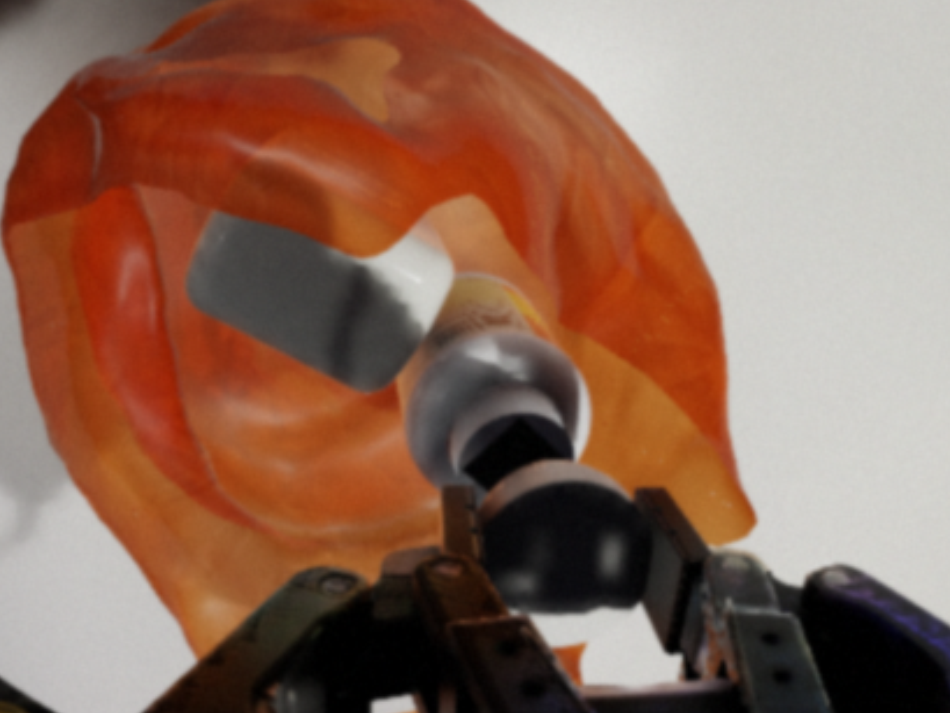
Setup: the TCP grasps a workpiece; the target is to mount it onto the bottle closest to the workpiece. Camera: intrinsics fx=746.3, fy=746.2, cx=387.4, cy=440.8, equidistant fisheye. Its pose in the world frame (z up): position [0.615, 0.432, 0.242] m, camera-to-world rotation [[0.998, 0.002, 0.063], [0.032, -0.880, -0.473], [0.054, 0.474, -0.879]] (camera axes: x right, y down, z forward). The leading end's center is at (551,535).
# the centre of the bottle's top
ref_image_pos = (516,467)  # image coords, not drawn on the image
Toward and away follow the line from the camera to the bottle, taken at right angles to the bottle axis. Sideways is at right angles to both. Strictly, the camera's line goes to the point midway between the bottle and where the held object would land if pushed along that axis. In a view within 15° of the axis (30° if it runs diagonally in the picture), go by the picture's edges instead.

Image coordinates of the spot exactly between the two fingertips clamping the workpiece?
(550,524)

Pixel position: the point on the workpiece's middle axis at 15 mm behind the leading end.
(563,565)

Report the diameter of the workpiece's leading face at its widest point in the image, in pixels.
158 px

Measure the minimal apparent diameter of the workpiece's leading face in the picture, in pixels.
141 px

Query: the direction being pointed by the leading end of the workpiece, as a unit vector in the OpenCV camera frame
[0.04, -0.30, 0.95]

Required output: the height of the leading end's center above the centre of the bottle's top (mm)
32 mm

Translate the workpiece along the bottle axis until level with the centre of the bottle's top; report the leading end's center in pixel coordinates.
(522,464)

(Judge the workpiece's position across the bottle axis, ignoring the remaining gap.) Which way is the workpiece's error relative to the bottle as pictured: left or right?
Right

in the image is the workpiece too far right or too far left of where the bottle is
too far right

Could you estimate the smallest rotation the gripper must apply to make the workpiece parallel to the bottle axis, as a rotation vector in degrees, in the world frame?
[11, 6, 0]

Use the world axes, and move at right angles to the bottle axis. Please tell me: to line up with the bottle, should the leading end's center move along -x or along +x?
-x

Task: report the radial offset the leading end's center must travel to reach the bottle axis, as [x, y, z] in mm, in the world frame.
[-1.5, -0.8, 0.0]

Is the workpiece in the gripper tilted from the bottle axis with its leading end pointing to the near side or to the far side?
far side

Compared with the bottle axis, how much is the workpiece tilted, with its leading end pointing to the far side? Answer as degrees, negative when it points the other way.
12.3
